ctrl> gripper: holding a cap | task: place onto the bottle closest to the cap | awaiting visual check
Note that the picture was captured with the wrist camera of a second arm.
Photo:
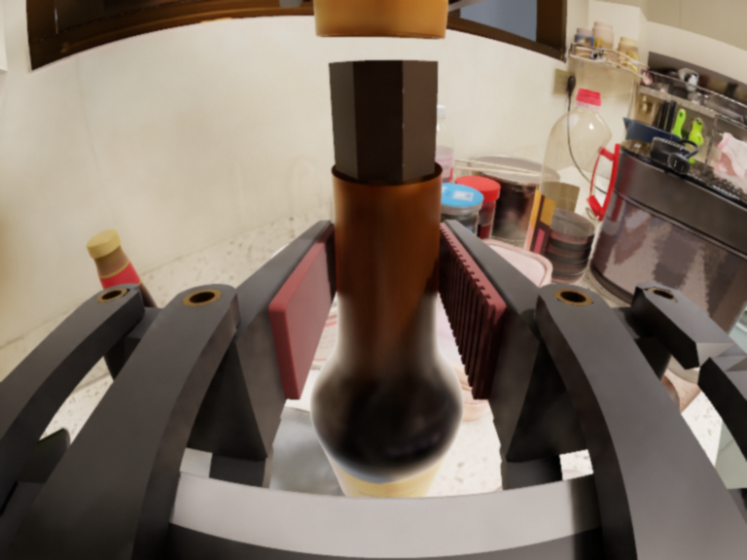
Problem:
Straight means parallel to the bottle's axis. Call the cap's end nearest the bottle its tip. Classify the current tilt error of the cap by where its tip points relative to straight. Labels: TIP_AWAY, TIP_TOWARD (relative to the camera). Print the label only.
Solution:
TIP_AWAY
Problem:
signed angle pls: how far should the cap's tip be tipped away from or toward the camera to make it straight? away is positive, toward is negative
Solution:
-4°
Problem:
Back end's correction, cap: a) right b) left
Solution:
b
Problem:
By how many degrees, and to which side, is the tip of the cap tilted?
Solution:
2° to the left
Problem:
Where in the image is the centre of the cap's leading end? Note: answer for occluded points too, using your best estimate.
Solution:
(380, 35)
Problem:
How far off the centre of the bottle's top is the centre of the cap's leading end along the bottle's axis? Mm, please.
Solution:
6.9 mm
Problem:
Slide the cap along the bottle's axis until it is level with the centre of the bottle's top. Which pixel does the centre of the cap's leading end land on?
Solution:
(381, 60)
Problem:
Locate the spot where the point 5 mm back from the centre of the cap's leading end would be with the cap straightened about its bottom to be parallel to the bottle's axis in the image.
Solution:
(379, 18)
